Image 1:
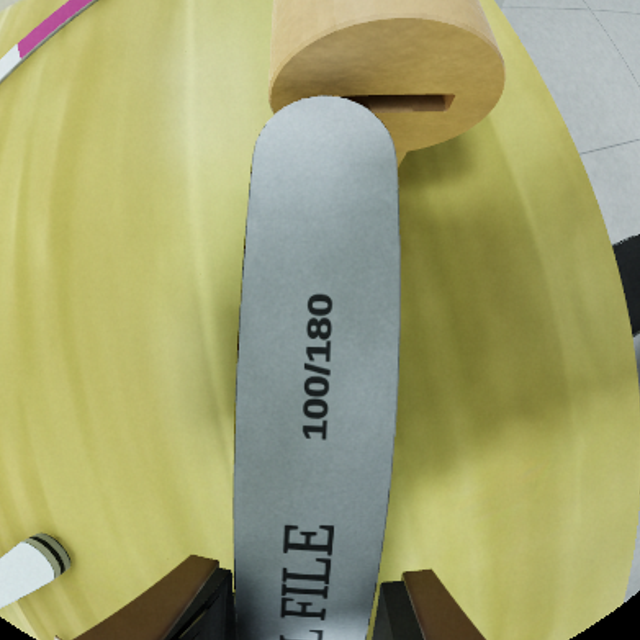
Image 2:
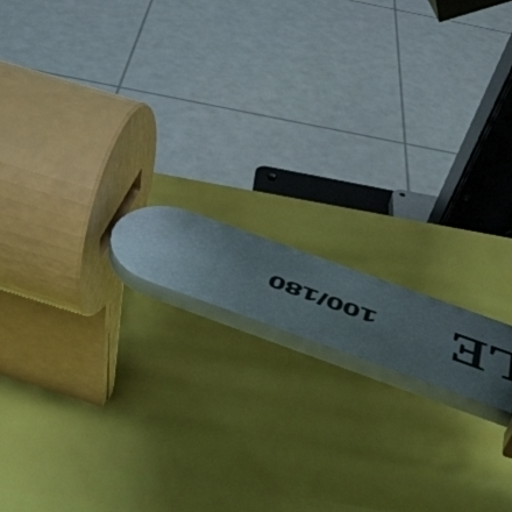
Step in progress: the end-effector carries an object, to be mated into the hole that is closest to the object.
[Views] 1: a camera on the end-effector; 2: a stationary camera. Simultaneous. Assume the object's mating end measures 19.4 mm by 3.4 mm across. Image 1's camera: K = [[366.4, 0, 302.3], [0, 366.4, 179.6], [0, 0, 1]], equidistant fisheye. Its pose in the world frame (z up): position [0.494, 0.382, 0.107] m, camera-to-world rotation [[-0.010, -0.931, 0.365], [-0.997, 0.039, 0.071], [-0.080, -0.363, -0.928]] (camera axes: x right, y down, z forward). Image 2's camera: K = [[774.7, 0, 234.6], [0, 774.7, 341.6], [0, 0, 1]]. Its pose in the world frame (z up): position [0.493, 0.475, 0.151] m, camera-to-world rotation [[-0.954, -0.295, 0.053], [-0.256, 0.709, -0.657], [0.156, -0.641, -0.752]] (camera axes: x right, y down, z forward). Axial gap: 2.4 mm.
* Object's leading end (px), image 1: (325, 101)
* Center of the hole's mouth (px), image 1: (390, 103)
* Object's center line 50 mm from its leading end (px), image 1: (313, 466)
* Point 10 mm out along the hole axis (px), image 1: (397, 159)
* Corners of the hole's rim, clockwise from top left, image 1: (324, 96), (456, 94), (447, 111), (325, 114)
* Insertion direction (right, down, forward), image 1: [-0.01, -0.93, 0.37]
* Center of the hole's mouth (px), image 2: (121, 212)
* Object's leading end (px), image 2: (113, 232)
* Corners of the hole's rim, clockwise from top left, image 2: (141, 167), (140, 190), (99, 261), (99, 238)
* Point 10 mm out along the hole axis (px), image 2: (173, 228)
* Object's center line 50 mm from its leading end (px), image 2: (398, 334)
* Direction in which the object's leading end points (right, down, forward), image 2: [-0.94, -0.34, 0.07]
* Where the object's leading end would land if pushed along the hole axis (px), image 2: (100, 227)
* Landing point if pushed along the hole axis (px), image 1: (324, 88)
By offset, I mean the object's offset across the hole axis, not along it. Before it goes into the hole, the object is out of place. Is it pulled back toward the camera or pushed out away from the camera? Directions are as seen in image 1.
Pulled back
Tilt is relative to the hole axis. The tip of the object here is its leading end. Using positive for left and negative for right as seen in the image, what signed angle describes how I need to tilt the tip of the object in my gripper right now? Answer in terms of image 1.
3.1°
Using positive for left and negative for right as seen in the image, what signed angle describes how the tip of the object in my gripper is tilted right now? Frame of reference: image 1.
-3.1°
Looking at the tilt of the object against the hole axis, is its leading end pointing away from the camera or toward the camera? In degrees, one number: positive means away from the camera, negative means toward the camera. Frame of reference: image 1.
-0.7
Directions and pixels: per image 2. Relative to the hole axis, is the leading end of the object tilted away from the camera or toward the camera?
Away
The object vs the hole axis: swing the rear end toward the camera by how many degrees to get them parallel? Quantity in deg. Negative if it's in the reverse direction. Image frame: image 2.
-1.5
